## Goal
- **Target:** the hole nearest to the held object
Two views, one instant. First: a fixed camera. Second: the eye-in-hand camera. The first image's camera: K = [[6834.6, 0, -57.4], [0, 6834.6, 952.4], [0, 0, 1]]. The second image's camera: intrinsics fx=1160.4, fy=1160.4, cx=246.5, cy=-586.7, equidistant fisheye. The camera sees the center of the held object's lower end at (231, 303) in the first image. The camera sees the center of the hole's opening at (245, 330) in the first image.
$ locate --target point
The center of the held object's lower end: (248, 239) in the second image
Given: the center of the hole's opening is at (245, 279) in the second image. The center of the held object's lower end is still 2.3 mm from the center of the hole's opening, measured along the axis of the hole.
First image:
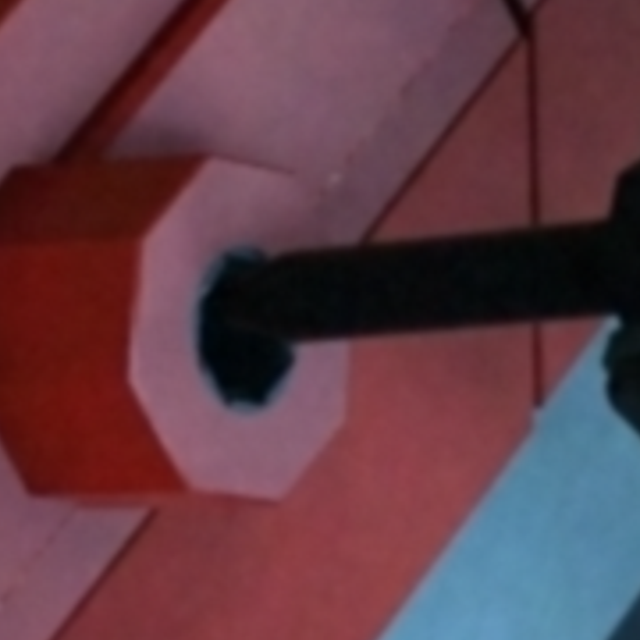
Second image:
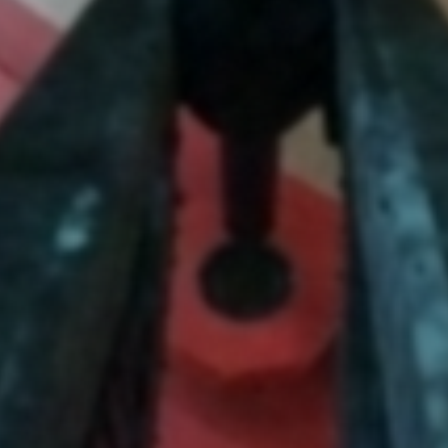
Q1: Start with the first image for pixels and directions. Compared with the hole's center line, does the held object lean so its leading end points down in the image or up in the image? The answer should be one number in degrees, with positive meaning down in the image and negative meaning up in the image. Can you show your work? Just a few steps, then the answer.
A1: Leading end at (231, 303)
30 mm back along its center line: (563, 271)
If it were straight, that would be at (607, 285)
The difference has a component of 15.6 px up in the image
At about 16.41 px/mm, that's 15.6 / 16.41 = 1.0 mm
Its tail end leans asin(1.0 / 30) = 2° that way, so its leading end points down in the image
Answer: +2
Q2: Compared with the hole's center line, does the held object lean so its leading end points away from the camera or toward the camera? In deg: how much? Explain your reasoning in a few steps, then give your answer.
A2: If it were straight, the held object would be seen about 50° from end-on
It's seen about 43° from end-on
Its tail end leans 50 - 43 = 7° toward the camera, so its leading end points away from the camera
Answer: away, 7°
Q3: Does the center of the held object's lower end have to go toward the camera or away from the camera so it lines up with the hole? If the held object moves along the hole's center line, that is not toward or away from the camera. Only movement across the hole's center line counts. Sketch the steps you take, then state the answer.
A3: The first image: leading end at (231, 303), hole at (245, 330)
The second image: leading end at (248, 239), hole at (245, 279)
Let g be the gap along the axis, d the offset away from the first image's camera, and s the offset downward in the first image
s ≈ -1.8 mm
In the first image it looks -0.9 mm out along the axis: 0.77 g + 0.64 d = -0.9
In the second image it looks 4.8 mm out along the axis: 0.22 g - 0.89 d - 0.4 s = 4.8
Solving: g = 2.2 mm, d = -4.0 mm
Answer: away
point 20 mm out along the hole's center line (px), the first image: (490, 319)
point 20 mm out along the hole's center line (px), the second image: (249, 238)
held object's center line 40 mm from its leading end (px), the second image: (250, 66)
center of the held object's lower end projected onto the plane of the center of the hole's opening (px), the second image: (248, 243)
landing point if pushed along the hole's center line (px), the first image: (204, 304)
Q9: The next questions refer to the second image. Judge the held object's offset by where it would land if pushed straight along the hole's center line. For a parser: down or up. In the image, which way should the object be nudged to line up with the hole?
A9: down
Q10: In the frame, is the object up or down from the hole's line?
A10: It's up from the line in the frame.
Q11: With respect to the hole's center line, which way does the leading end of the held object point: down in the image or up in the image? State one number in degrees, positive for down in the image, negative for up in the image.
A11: +8
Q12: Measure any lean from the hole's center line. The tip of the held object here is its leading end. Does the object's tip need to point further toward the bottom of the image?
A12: No
